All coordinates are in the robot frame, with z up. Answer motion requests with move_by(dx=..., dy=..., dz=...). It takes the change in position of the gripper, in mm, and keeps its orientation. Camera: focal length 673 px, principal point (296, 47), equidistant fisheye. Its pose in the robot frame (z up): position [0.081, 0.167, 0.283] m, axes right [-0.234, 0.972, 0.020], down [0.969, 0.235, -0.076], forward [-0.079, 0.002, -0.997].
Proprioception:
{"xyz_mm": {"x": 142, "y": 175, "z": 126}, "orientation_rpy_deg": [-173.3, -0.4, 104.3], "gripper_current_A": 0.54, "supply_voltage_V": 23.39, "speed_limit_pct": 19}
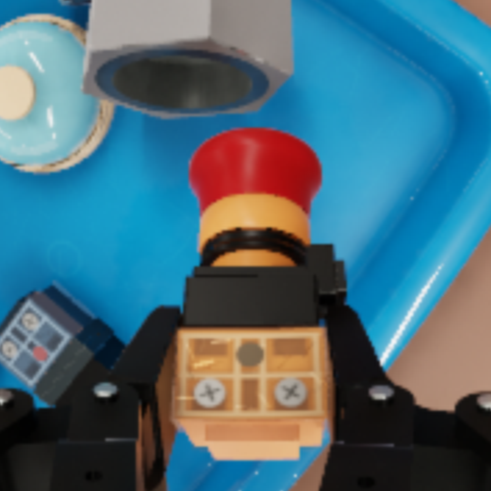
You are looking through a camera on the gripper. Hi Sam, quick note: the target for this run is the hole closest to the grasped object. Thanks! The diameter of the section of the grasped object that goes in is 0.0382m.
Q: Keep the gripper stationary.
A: move_by(dx=0, dy=0, dz=0)

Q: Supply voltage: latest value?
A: 23.39 V
